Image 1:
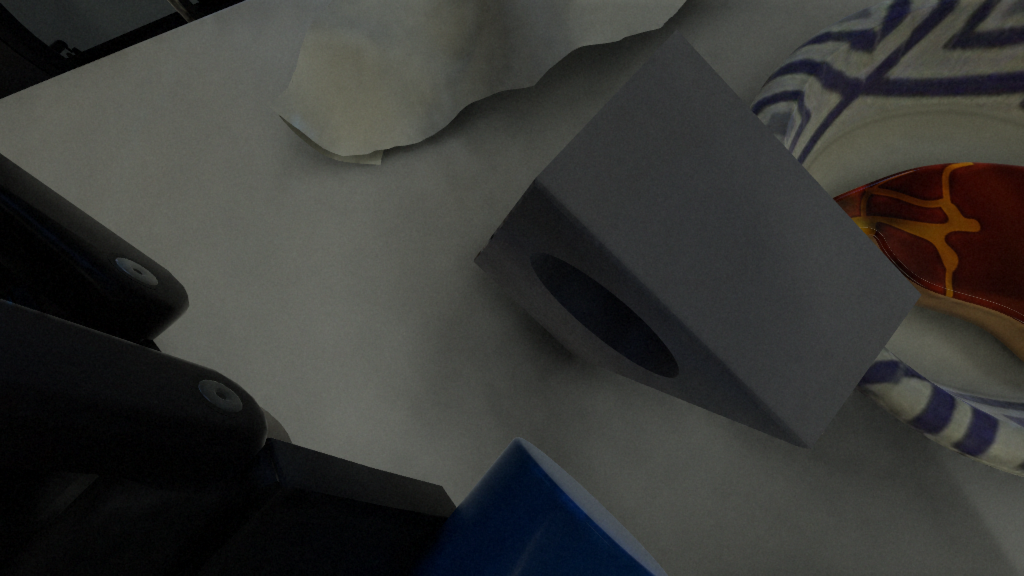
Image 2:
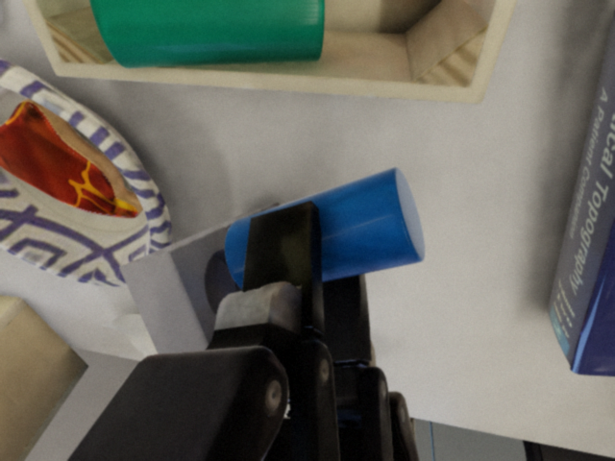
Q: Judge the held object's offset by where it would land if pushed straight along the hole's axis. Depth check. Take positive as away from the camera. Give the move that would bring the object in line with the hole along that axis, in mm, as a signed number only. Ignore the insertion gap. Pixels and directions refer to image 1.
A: +7.0

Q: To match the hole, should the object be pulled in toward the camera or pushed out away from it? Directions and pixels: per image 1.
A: Pushed out

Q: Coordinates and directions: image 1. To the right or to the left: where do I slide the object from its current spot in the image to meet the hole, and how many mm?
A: To the left, 17.9 mm

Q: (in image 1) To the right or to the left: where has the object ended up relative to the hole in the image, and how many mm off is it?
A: To the right, 17.9 mm

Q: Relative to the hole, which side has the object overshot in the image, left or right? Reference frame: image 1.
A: Right
